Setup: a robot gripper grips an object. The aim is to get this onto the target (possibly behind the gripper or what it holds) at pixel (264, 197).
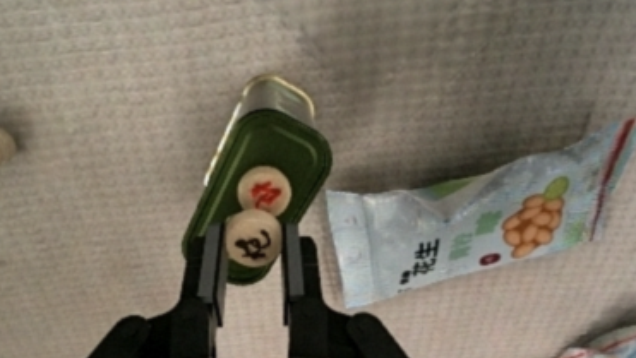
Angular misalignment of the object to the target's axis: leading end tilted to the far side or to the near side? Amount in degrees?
0°

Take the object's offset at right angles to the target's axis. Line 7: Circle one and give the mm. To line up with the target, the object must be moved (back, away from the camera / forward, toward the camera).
Forward, toward the camera, 8 mm

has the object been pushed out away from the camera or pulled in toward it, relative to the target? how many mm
pushed out away from the camera, 8 mm

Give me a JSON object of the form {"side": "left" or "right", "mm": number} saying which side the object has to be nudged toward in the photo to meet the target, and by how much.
{"side": "right", "mm": 4}

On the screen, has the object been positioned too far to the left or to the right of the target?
It has been positioned too far to the left.
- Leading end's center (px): (254, 232)
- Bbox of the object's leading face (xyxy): [227, 207, 281, 255]
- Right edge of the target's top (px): (289, 199)
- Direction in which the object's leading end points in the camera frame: [-0.04, -0.55, 0.83]
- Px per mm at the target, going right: 2.2
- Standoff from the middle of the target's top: 18 mm
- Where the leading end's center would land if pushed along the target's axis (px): (255, 213)
